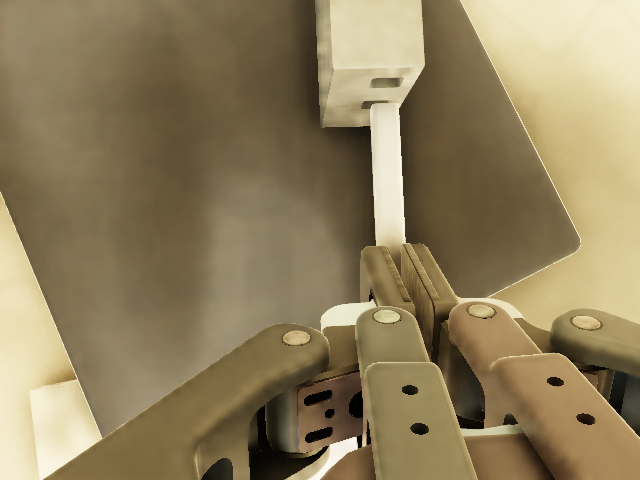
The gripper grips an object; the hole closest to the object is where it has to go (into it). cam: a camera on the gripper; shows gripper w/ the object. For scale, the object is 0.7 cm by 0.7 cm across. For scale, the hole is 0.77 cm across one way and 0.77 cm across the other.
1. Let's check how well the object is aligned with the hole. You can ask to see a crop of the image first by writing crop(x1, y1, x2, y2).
crop(340, 70, 480, 210)
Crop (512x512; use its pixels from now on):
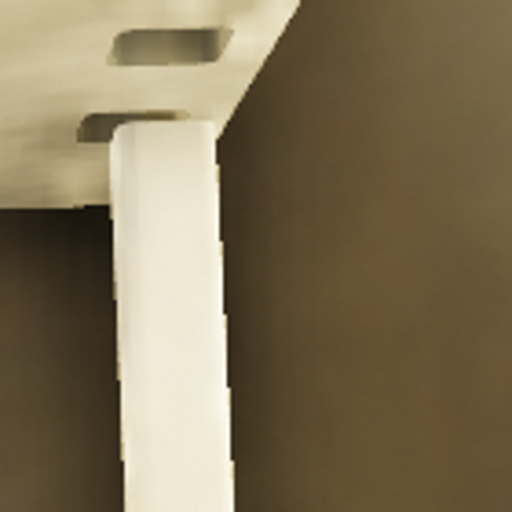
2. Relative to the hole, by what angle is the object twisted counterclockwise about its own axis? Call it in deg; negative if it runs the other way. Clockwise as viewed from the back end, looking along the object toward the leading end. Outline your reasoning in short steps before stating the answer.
Across its leading end, its midline runs from [113, 136] to [208, 134]
Matched to the hole, that would run from [113, 136] to [208, 134]
So it's rolled about 0°
So: 0
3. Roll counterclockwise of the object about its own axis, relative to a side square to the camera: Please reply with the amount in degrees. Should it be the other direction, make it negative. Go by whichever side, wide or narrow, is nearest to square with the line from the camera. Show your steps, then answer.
Across its leading end, its midline runs from [113, 136] to [208, 134]
Square to the camera, that would run from [113, 139] to [209, 132]
So it's rolled about 9° clockwise
So: -9
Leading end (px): [161, 135]
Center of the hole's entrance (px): [131, 126]
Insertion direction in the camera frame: [-0.04, -1.00, 0.08]
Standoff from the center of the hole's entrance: 0.8 mm
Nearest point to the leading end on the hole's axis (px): [131, 137]
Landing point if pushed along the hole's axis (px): [160, 125]
